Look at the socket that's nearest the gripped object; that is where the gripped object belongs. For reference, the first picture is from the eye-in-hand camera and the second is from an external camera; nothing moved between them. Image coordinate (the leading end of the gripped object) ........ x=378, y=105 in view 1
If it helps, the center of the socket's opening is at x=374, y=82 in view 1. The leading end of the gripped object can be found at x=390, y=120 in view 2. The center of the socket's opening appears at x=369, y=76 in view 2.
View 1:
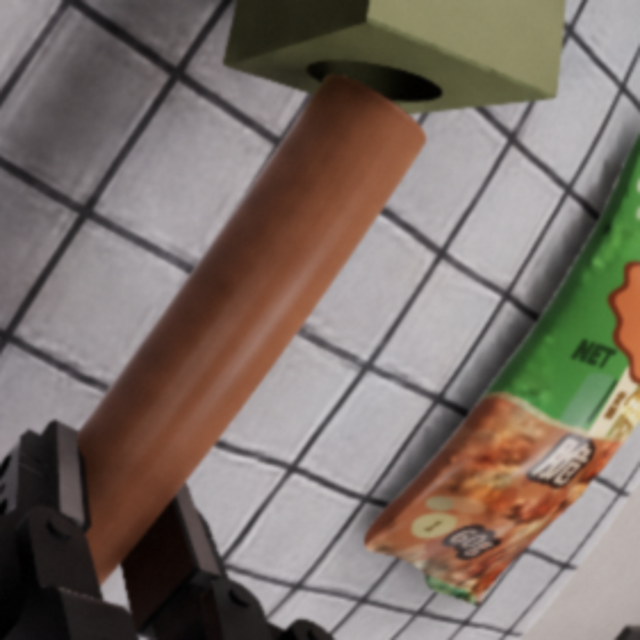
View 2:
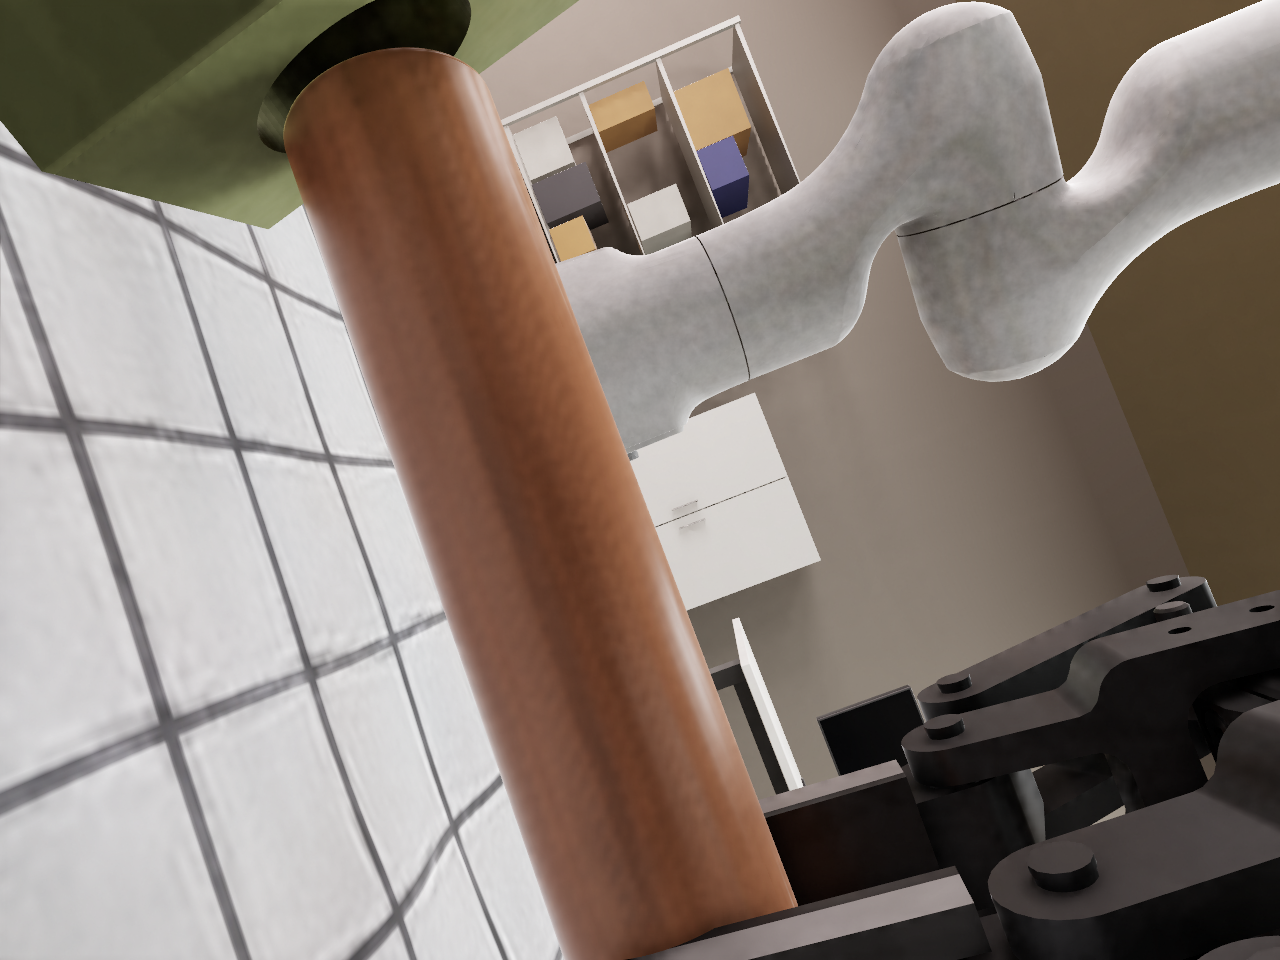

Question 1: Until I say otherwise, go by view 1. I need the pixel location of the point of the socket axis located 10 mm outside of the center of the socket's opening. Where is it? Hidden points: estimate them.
x=365, y=127

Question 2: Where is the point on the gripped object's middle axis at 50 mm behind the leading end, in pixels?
x=246, y=298

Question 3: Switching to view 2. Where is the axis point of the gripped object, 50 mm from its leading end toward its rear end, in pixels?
x=525, y=493

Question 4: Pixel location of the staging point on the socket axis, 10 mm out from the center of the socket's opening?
x=420, y=150

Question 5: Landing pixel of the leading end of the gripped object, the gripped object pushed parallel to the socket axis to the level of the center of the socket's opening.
x=368, y=89

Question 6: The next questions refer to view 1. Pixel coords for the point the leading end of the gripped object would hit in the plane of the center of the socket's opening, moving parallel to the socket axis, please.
x=382, y=86

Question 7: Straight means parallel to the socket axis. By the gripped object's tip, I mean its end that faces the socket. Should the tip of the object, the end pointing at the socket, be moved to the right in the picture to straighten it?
No

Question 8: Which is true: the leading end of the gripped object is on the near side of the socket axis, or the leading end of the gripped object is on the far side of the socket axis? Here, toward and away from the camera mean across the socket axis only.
Far side

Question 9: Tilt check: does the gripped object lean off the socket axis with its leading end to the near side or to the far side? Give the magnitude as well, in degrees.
0°

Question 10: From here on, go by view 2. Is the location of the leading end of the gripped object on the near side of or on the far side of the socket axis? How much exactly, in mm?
Far side, 3.1 mm
